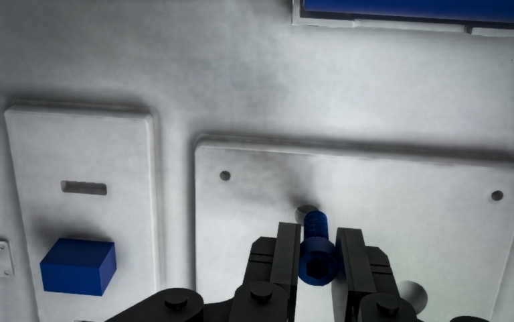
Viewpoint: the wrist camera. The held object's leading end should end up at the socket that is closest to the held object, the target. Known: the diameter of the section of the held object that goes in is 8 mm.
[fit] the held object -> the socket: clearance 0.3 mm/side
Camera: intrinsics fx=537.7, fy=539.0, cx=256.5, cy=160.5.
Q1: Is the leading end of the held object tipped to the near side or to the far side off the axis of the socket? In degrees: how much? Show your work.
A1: Leading end at [315, 220]
20 mm back along its center line: [316, 253]
If it were straight, that would be at [316, 254]
The difference has a component of 1.1 px to the near side
At about 2.74 px/mm, that's 1.1 / 2.74 = 0.4 mm
Its tail end leans asin(0.4 / 20) = 1° that way, so its leading end points to the far side
Answer: Far side, 1 deg

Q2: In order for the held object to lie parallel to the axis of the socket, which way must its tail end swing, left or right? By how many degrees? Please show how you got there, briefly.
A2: Leading end at [315, 220]
20 mm back along its center line: [316, 253]
If it were straight, that would be at [316, 254]
The difference has a component of 0.5 px right
At about 3.28 px/mm, that's 0.5 / 3.28 = 0.2 mm
Its tail end leans asin(0.2 / 20) = 1° that way, so its leading end points left
Answer: Left, 1 deg

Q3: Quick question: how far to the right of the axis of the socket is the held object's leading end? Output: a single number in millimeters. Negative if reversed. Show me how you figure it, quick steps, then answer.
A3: Leading end at [315, 220], socket at [307, 216]
Gap along the axis ≈ 3.8 mm
Pushed straight in, it lands at [315, 215]
Its miss has a component of 8.1 px right
Scale that way ≈ 2.9 px/mm
Offset = 8.1 / 2.9 = 2.8 mm
Answer: 2.8

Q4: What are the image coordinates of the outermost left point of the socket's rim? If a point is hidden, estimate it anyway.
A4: [294, 215]

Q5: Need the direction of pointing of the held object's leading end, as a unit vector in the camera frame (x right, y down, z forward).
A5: [0.08, -0.40, 0.91]

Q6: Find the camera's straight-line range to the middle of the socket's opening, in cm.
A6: 18.9 cm

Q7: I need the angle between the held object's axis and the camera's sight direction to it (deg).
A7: 30 deg

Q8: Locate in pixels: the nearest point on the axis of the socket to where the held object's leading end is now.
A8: [307, 221]
